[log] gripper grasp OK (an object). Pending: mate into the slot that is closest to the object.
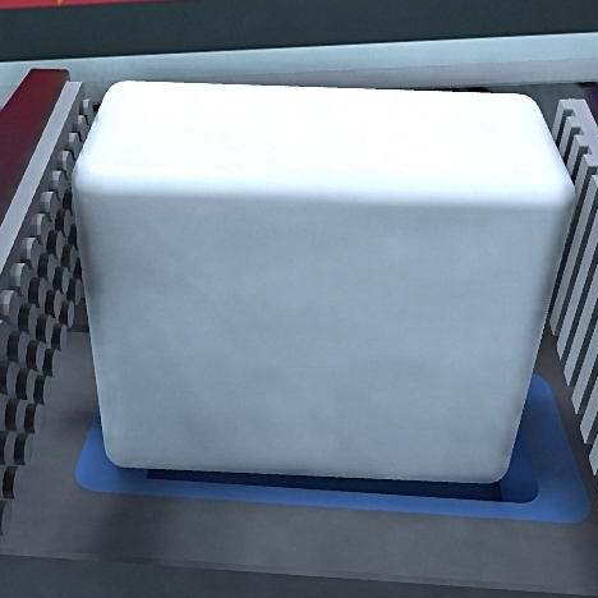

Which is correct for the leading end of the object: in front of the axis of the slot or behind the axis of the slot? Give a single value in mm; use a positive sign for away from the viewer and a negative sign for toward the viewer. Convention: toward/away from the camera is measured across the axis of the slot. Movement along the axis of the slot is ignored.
-2.4
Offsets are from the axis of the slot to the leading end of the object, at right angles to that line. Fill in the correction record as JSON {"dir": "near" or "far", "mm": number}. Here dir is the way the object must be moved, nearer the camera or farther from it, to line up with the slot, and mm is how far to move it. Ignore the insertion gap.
{"dir": "far", "mm": 2.4}
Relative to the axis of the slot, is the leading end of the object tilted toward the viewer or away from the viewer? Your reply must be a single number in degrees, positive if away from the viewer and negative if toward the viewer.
6
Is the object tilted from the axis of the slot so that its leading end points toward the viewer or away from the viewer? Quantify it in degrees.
Away, 6 degrees
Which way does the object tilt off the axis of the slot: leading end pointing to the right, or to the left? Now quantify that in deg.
0 degrees
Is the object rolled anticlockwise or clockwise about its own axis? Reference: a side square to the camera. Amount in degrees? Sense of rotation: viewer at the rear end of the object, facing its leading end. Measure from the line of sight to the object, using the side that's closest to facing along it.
Anticlockwise, 2 degrees
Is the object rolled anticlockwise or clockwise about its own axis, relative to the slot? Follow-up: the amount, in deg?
Anticlockwise, 1 degree
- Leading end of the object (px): (305, 418)
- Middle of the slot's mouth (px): (329, 424)
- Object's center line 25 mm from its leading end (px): (312, 290)
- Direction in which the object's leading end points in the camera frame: [-0.02, 0.81, 0.58]
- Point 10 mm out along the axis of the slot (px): (334, 373)
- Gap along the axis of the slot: 2.8 mm
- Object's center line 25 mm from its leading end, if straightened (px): (314, 279)
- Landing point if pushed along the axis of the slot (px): (304, 432)
